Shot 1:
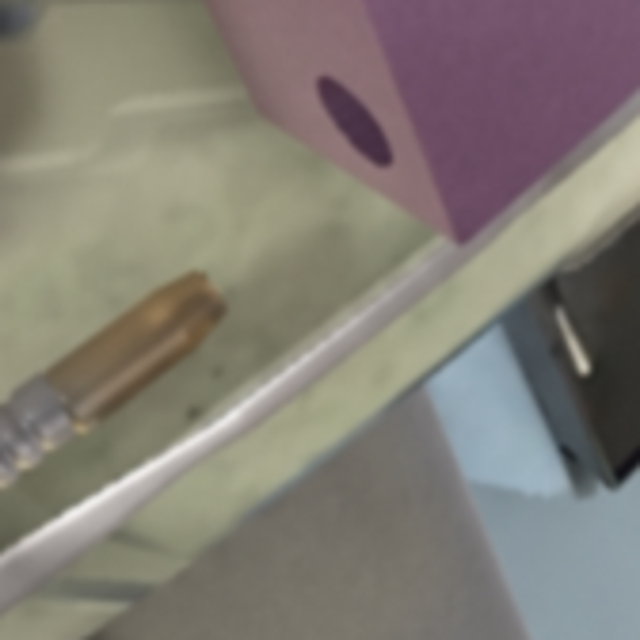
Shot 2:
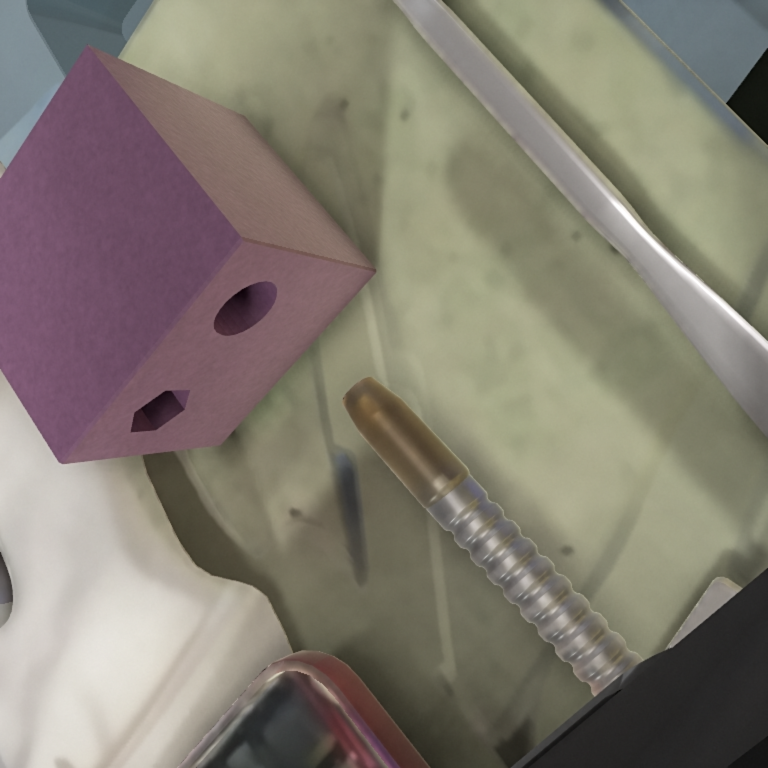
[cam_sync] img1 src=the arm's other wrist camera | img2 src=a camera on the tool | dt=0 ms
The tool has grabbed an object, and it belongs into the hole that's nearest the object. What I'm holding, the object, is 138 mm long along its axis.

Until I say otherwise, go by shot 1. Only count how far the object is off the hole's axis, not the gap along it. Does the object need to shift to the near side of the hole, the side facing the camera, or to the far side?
near
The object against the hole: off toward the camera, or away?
away
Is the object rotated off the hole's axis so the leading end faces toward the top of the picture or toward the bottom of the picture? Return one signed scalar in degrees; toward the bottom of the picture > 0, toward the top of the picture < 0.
0
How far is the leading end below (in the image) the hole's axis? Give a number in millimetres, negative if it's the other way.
4.6
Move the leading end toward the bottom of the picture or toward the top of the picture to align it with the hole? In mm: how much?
up, 4.6 mm
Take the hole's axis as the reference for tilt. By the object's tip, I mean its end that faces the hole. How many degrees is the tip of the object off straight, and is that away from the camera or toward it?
4°, toward the camera
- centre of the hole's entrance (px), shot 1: [353, 121]
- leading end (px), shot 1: [214, 288]
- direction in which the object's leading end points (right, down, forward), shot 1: [0.78, -0.59, 0.22]
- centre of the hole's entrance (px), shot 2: [246, 309]
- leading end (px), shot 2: [355, 388]
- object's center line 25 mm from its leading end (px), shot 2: [473, 518]
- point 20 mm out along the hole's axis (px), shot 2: [320, 404]
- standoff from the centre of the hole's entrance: 22.3 mm
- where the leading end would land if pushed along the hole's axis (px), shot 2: [270, 281]
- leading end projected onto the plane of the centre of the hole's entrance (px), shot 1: [371, 162]
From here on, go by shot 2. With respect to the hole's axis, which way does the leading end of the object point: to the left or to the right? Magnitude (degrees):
left, 4°
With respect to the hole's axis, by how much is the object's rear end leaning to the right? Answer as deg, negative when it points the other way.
4
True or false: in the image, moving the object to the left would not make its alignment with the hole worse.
True
